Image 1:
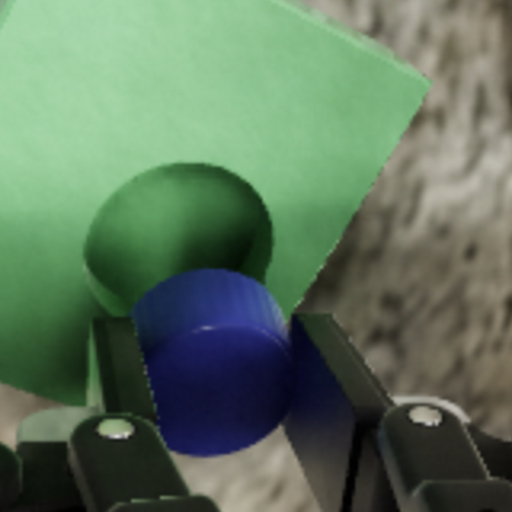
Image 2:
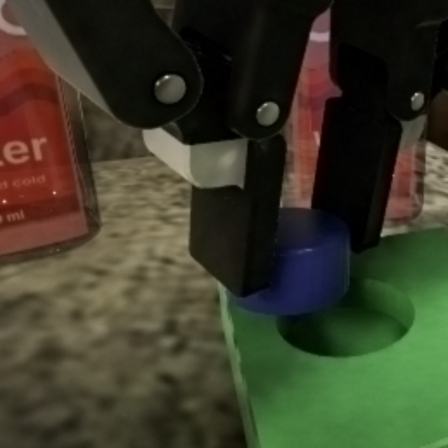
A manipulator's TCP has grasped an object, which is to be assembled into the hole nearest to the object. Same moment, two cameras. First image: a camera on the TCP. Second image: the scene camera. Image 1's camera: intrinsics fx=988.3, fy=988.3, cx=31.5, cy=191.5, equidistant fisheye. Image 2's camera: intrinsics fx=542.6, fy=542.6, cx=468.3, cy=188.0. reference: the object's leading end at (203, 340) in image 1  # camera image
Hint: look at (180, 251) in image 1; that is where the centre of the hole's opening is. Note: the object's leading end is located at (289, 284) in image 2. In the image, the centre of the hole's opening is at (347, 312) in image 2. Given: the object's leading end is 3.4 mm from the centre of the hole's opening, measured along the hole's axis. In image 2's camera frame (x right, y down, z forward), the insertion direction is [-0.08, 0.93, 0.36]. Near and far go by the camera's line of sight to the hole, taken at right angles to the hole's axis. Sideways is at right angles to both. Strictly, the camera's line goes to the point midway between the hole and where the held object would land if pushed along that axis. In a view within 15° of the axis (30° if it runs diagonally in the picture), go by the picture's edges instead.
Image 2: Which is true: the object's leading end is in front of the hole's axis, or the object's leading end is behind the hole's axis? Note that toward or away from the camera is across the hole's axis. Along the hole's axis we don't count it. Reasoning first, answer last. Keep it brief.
Image 2: leading end at (289, 284), hole at (347, 312)
Image 1: leading end at (203, 340), hole at (180, 251)
Let g be the gap along the axis, d the offset away from image 2's camera, and s the offset to the right in image 2
s ≈ -14.5 mm
In image 2 it looks 8.2 mm out along the axis: 0.82 g + 0.57 d + 0.03 s = 8.2
In image 1 it looks -2.4 mm across the axis (right is positive): -0.89 d - 0.46 s = -2.4
Solving: g = 3.4 mm, d = 10.2 mm
Answer: behind
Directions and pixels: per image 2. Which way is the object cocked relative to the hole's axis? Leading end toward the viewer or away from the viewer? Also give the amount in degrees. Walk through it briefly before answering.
Leading end at (289, 284)
10 mm back along its center line: (289, 249)
If it were straight, that would be at (287, 250)
The difference has a component of 1.0 px away from the viewer
At about 1.84 px/mm, that's 1.0 / 1.84 = 0.5 mm
Its back end leans asin(0.5 / 10) = 3° that way, so its leading end points toward the viewer
Answer: 3 degrees toward
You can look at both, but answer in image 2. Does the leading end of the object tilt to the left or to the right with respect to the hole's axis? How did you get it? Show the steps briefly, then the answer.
Leading end at (289, 284)
10 mm back along its center line: (289, 249)
If it were straight, that would be at (287, 250)
The difference has a component of 1.9 px to the right
At about 4.07 px/mm, that's 1.9 / 4.07 = 0.5 mm
Its back end leans asin(0.5 / 10) = 3° that way, so its leading end points to the left
Answer: left
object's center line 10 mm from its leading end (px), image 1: (210, 372)
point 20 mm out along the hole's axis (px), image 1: (204, 310)
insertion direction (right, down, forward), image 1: [-0.06, -0.42, 0.91]
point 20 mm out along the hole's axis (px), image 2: (347, 243)
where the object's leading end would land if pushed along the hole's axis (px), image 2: (289, 295)
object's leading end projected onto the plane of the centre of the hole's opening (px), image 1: (199, 331)
